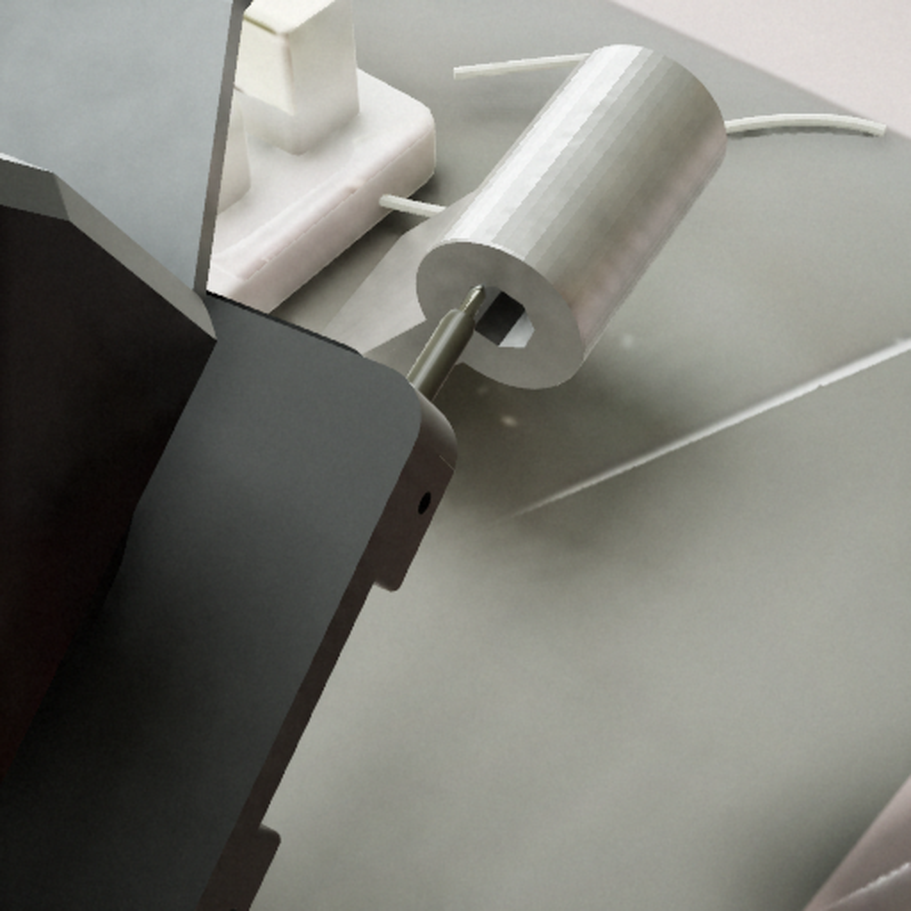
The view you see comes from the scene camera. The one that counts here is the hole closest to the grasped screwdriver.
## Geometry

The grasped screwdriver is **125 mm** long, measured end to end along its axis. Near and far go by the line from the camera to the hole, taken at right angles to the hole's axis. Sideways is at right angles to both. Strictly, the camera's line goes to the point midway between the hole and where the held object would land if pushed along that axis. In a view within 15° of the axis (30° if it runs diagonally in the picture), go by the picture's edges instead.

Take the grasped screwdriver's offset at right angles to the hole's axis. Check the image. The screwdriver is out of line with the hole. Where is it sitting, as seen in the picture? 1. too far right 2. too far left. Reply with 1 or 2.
2
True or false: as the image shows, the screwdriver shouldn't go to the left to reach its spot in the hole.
True
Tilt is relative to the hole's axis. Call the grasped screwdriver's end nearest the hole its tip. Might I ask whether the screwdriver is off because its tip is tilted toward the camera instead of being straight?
Yes
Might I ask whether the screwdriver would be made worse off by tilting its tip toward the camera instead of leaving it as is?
Yes
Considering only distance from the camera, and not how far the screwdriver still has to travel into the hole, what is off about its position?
It is too close to the camera
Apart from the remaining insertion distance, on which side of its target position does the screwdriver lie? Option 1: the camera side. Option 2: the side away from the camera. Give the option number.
1
